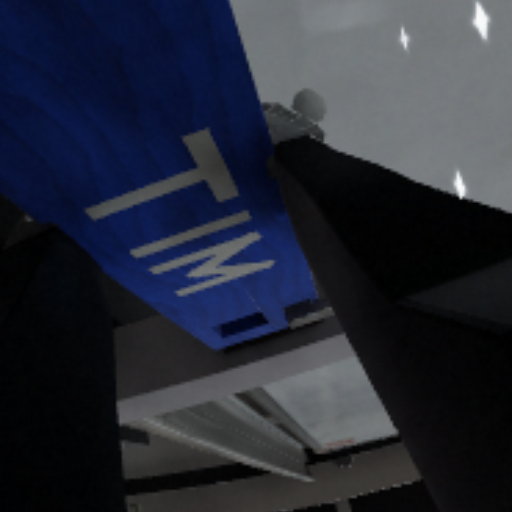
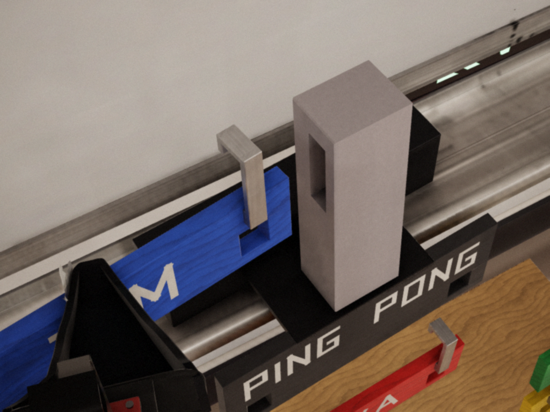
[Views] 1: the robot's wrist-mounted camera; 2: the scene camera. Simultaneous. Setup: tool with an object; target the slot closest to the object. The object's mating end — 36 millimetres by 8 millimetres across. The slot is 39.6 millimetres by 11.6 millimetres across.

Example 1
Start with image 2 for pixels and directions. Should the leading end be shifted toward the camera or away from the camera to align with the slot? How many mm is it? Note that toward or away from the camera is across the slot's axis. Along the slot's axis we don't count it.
away, 5.2 mm
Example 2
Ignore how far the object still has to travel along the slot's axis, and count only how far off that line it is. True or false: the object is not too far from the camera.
True
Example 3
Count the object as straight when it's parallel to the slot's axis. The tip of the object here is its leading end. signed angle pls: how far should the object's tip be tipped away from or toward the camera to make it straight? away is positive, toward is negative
-3°
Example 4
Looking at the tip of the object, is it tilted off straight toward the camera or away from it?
Away
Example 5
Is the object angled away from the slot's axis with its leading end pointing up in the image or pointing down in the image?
up
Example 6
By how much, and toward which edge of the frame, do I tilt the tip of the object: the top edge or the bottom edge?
3° toward the bottom edge
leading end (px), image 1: (264, 321)
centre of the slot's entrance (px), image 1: (265, 325)
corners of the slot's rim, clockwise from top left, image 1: (209, 327), (313, 293), (323, 322), (216, 356)
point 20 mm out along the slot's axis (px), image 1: (252, 307)
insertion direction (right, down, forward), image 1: [0.21, 0.47, 0.86]
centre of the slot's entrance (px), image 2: (317, 174)
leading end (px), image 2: (284, 201)
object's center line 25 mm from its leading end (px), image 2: (232, 233)
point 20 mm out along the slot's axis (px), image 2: (275, 196)
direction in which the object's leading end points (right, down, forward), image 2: [0.80, -0.49, 0.35]
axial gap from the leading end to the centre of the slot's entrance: 19.3 mm
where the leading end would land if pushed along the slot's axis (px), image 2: (325, 179)
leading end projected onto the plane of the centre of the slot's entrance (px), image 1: (276, 338)
